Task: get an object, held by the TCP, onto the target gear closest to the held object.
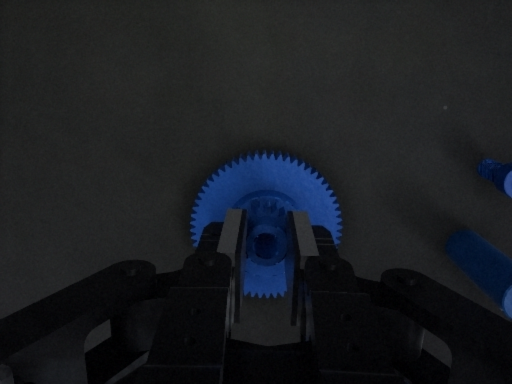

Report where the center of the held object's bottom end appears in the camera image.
[265, 227]
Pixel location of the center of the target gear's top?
[266, 237]
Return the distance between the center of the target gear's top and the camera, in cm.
17.9 cm
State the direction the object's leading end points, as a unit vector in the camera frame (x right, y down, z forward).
[0.00, -0.23, 0.97]
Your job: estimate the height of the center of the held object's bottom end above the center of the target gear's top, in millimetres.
1 mm
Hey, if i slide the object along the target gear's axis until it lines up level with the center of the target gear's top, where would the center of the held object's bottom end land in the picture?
[265, 226]
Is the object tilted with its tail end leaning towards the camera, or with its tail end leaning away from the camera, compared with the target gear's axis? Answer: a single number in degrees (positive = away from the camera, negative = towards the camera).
-1.4
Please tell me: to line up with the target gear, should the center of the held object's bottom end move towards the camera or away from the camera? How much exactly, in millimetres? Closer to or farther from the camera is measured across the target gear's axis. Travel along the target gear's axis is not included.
away, 4 mm
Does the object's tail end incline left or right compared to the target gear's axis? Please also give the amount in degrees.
right, 0.5°
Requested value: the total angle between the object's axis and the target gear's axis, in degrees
1.5°
